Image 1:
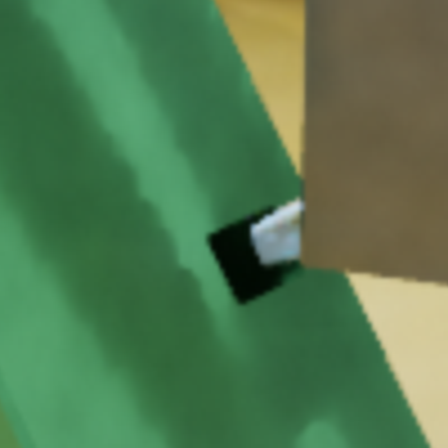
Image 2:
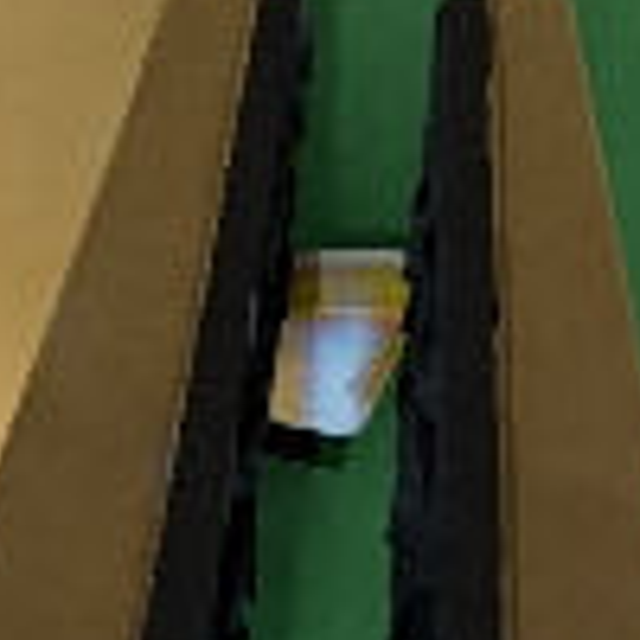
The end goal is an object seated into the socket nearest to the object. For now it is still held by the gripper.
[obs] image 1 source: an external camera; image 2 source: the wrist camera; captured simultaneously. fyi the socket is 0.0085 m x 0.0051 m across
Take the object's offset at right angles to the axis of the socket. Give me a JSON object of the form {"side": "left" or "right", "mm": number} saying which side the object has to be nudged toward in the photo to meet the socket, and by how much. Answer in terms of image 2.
{"side": "left", "mm": 1}
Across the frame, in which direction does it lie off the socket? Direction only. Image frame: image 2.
right
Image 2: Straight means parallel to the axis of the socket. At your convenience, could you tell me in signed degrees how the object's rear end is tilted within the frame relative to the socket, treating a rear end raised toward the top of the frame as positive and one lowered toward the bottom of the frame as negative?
+6.8°
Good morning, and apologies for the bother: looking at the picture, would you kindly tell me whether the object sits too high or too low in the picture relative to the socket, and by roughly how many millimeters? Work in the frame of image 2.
Too low, by 1 mm
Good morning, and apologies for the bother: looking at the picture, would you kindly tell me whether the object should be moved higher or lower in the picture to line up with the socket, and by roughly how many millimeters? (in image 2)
Higher, by 1 mm
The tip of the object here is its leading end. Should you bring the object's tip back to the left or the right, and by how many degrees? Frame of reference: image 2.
The left, 6.1°
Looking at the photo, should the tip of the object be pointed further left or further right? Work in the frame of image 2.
It should be pointed further left.
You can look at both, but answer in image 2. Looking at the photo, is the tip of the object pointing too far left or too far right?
It's pointing too far right.
